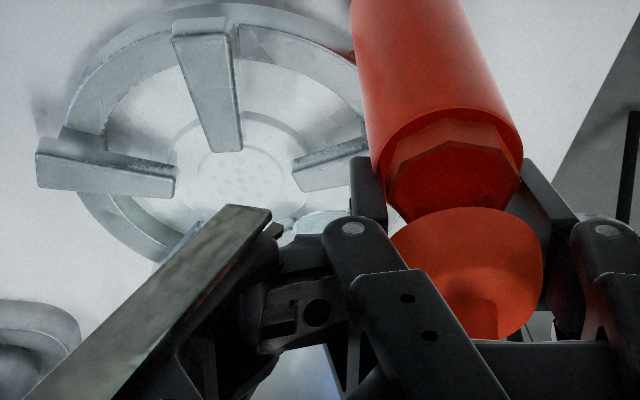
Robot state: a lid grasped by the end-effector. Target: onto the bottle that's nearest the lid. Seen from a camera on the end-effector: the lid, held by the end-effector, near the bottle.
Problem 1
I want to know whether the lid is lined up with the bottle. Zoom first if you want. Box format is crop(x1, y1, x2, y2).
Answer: crop(260, 20, 590, 350)
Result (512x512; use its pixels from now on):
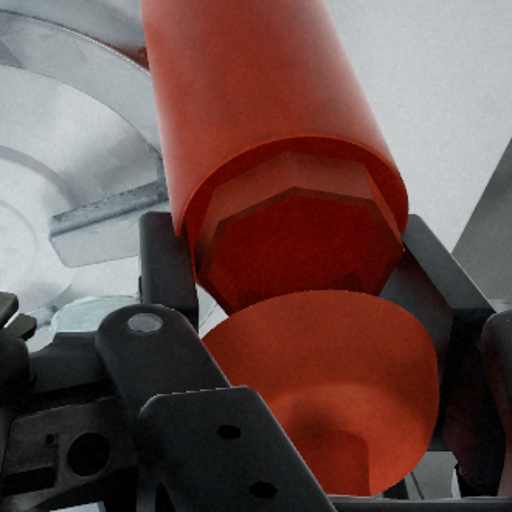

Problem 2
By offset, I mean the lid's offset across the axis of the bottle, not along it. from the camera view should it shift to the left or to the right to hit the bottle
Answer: to the right

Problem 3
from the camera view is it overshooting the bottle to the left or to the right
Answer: to the left

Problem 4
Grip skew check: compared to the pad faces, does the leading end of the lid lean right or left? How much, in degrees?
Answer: 0°

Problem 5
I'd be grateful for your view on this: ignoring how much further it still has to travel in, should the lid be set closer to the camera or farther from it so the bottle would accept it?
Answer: closer

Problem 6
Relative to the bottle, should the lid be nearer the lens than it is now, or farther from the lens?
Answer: Nearer

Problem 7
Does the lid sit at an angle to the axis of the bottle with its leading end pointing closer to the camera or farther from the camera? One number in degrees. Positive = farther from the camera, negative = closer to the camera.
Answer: 0

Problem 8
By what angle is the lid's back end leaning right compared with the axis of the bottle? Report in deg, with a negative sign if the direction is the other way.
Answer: 1

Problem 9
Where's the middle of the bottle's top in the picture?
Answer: [298, 264]

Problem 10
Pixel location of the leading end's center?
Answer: [305, 377]

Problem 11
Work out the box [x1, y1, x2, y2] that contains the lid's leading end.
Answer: [178, 288, 435, 452]

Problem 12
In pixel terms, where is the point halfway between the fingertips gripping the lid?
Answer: [273, 264]

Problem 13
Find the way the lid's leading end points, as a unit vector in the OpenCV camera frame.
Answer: [-0.01, -0.70, 0.71]

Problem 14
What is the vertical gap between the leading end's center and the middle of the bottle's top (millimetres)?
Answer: 14 mm

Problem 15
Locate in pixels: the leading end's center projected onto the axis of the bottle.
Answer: [313, 338]

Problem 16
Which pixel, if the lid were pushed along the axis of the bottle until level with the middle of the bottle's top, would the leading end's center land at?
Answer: [292, 304]
